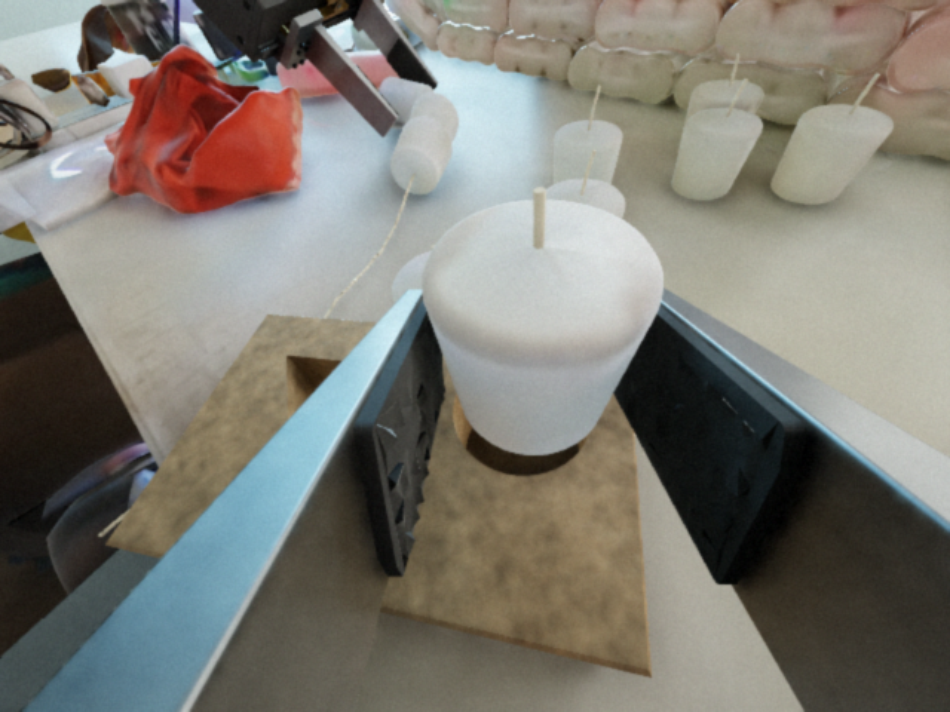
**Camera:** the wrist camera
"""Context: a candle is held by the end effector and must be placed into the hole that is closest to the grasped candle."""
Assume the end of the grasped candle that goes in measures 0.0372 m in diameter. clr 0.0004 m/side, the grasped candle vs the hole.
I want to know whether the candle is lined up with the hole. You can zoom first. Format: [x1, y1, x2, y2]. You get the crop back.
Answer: [300, 110, 750, 560]
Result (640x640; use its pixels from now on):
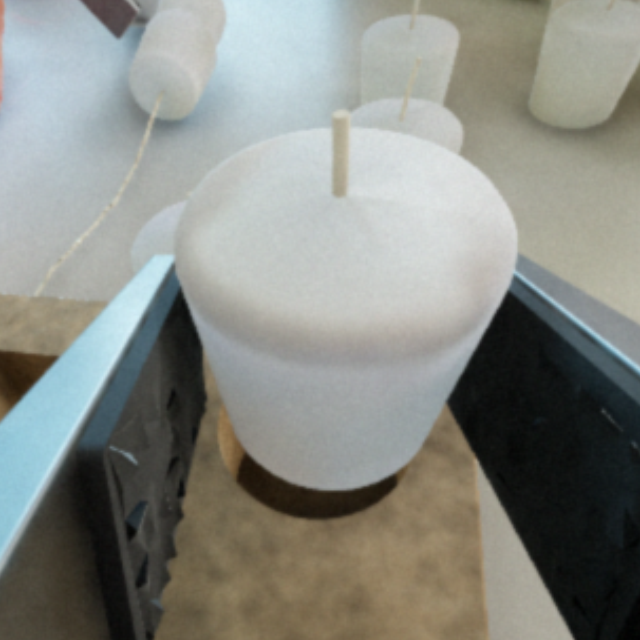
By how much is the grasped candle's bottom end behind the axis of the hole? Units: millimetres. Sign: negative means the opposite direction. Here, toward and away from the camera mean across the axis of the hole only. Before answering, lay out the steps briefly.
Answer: Lower end at x=327, y=400, hole at x=314, y=422
Gap along the axis ≈ 13.2 mm
Pushed straight in, it lands at x=326, y=436
Its miss has a component of 14.0 px toward the viewer
Scale that way ≈ 4.62 px/mm
Offset = 14.0 / 4.62 = 3.0 mm
Final answer: -3.0
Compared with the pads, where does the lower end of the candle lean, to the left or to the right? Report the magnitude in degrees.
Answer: 2° right
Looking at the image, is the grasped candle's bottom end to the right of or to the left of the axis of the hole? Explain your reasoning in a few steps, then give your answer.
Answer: Lower end at x=327, y=400, hole at x=314, y=422
Gap along the axis ≈ 13.2 mm
Pushed straight in, it lands at x=326, y=436
Its miss has a component of 11.7 px to the right
Scale that way ≈ 5.24 px/mm
Offset = 11.7 / 5.24 = 2.2 mm
Final answer: Right
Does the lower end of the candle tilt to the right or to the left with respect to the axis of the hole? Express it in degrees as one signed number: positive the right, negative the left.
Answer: -1
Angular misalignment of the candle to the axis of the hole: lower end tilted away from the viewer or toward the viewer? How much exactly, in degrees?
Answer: 1° toward
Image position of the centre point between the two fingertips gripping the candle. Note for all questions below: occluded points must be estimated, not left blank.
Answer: x=325, y=334
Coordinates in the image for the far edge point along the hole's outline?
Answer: x=315, y=344
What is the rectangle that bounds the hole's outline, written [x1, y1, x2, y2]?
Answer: [217, 345, 416, 519]
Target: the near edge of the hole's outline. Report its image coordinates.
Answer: x=313, y=519
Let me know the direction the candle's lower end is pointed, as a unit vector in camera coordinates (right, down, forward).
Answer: [0.08, 0.61, 0.79]
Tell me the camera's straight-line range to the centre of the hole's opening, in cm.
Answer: 10.3 cm
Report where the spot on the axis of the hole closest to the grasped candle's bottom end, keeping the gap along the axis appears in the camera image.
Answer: x=314, y=385
